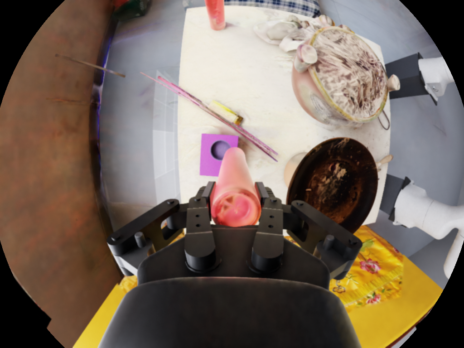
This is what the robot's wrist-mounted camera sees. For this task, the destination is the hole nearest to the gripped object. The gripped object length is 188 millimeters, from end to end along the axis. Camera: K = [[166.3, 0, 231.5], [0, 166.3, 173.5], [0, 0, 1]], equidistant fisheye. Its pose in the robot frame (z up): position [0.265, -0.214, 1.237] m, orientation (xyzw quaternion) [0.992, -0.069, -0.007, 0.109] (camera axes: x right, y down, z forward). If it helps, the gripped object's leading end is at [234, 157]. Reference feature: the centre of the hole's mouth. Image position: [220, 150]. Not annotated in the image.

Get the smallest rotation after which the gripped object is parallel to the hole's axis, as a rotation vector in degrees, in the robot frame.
[-5, 1, 0]
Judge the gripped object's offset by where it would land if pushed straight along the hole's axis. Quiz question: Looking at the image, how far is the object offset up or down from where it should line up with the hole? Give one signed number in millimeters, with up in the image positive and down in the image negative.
-10 mm
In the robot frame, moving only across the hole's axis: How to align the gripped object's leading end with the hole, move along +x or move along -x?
-x
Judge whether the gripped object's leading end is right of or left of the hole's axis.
right
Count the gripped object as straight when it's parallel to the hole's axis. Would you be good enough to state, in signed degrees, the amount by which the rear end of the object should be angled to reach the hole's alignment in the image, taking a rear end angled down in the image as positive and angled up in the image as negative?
-5°
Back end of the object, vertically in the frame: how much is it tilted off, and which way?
5°, down
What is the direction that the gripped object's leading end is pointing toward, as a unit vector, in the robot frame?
[0.02, 0.09, -1.00]
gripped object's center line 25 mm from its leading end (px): [234, 160]
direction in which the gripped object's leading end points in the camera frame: [0.00, -0.30, 0.95]
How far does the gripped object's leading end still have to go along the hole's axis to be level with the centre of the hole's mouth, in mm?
Can't tell exactly when looking along the axis: about 11 to 44 mm. A look from the side would settle it.
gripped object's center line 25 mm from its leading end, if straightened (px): [235, 158]
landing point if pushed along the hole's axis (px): [234, 155]
